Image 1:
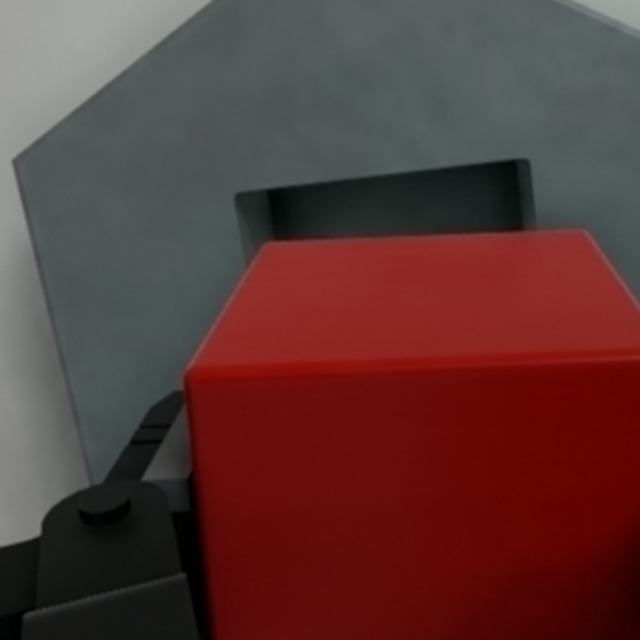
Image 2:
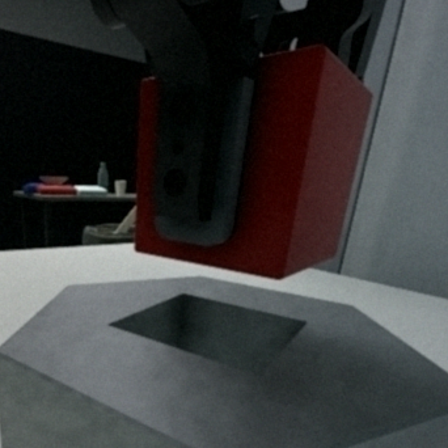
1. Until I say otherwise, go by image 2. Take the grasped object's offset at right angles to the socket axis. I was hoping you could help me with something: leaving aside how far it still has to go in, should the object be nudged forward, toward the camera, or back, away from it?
forward

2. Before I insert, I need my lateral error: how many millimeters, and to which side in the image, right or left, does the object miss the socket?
5.4 mm, right

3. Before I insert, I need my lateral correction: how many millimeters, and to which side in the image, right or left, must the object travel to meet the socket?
5.4 mm, left

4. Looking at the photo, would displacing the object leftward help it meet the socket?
Yes
